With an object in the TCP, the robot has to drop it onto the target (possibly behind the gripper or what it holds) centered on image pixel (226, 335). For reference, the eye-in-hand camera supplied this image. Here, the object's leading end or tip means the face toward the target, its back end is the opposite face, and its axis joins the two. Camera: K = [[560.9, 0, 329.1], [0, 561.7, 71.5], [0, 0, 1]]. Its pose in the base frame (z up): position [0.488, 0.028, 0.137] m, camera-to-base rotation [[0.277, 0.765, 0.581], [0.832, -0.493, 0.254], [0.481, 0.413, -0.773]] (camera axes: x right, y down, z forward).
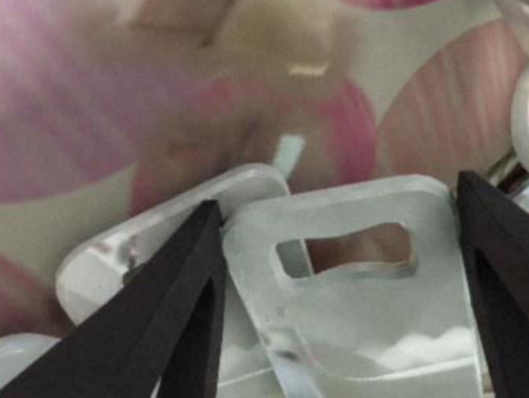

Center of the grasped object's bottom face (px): (364, 317)
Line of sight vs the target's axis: 53°
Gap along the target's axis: 13.5 mm
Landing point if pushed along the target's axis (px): (336, 276)
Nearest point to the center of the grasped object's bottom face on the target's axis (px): (248, 384)
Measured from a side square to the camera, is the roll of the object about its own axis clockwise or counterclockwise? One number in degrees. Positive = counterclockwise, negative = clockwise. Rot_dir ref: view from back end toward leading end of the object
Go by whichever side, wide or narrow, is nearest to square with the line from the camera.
+7
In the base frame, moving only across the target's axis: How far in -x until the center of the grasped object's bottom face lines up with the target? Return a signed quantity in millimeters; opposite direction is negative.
+6.0
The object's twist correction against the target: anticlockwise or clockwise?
The twist correction is clockwise.
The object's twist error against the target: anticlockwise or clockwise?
The twist error is anticlockwise.
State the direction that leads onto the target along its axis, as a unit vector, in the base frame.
[0.00, 0.00, -1.00]
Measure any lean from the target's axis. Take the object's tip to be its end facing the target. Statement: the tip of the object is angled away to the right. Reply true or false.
true
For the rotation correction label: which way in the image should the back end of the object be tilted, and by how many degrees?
Right, 27°
